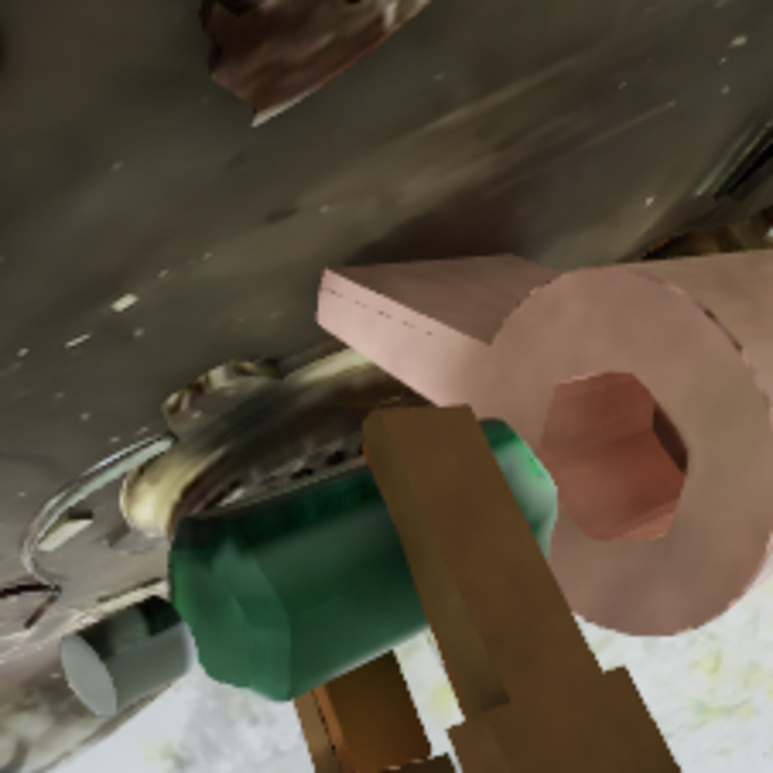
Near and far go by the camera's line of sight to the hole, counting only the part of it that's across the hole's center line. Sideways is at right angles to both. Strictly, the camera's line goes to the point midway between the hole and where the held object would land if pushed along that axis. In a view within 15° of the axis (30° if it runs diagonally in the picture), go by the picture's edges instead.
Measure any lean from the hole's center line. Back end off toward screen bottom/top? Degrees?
Toward screen bottom, 4°
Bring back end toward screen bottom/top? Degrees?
Toward screen top, 4°
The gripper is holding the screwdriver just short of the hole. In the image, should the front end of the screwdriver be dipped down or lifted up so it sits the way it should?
down
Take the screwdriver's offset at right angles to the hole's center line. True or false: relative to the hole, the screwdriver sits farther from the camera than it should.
False
